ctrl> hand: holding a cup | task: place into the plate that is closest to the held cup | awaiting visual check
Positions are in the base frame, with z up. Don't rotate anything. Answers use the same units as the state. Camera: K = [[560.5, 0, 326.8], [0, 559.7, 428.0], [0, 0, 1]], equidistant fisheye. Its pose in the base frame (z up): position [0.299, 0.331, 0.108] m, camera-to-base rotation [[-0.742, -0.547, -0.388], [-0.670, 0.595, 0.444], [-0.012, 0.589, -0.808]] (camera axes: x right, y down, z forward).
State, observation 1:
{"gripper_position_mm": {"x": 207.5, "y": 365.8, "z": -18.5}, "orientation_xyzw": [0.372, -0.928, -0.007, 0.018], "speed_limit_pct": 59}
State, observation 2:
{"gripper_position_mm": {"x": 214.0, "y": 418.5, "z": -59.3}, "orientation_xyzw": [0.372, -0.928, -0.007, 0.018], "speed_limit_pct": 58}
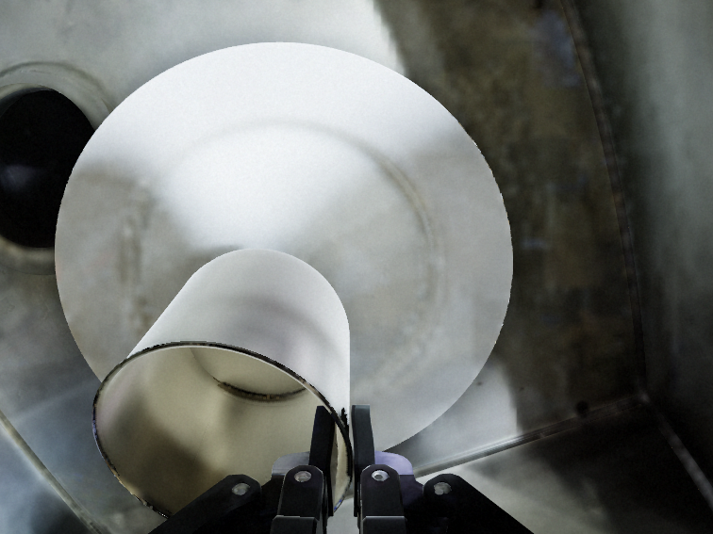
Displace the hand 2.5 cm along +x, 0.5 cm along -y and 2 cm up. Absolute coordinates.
{"x": 239.0, "y": 413.5, "z": -39.3}

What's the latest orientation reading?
[0.372, -0.928, -0.007, 0.018]

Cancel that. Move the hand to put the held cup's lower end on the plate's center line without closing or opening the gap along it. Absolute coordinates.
{"x": 220.1, "y": 406.4, "z": -59.3}
